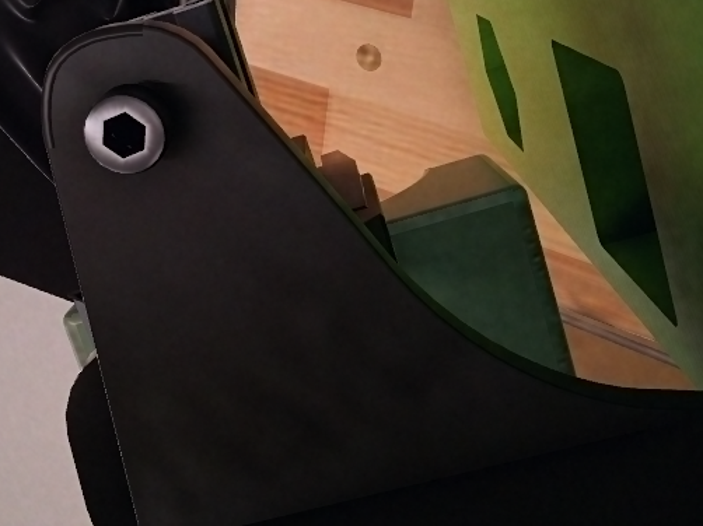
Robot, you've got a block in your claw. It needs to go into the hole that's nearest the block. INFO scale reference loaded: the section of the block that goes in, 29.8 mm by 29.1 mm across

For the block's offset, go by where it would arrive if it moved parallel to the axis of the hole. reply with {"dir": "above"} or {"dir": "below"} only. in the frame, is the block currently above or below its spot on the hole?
{"dir": "below"}
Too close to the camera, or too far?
Too close.
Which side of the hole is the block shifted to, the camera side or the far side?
The camera side, 1.3 mm.
